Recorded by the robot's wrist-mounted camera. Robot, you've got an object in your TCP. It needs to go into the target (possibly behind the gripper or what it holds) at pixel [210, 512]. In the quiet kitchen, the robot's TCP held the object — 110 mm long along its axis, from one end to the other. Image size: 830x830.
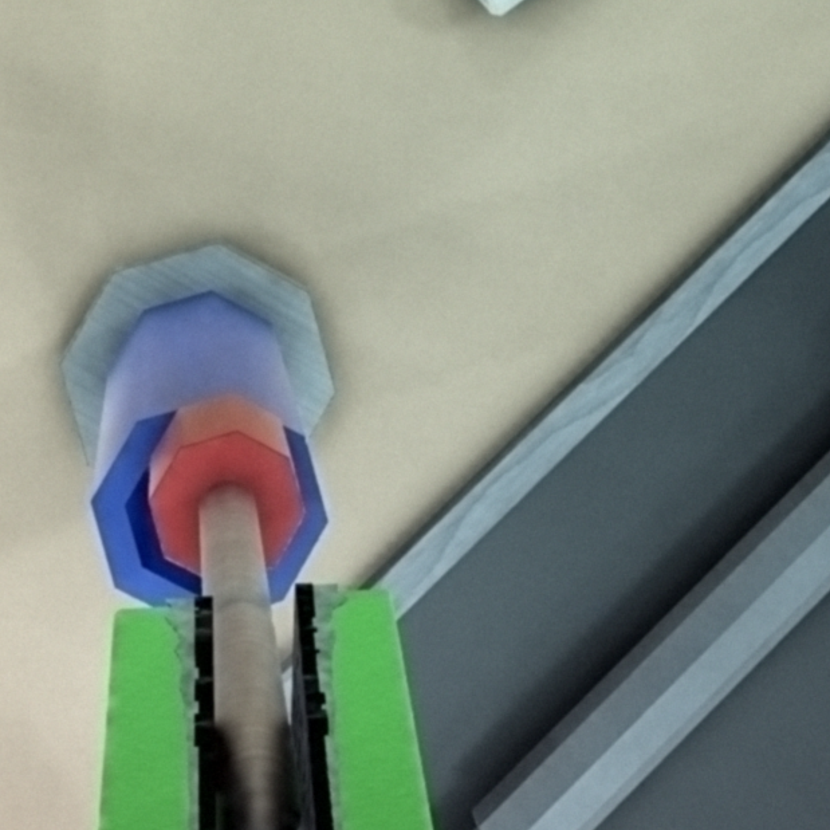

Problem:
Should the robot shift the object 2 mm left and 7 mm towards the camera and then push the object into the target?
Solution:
Not yet. That move goes the wrong way. Move the object 2 mm left and 7 mm away from the camera. Then push it straight in.
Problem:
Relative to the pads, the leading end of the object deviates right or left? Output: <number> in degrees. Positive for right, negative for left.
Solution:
-1
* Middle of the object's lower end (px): [223, 462]
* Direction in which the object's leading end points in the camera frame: [-0.16, -0.04, 0.99]
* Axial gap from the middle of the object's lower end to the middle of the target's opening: 0 mm
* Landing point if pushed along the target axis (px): [223, 462]
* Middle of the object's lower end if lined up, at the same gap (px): [210, 513]
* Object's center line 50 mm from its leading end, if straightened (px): [238, 592]
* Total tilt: 1°
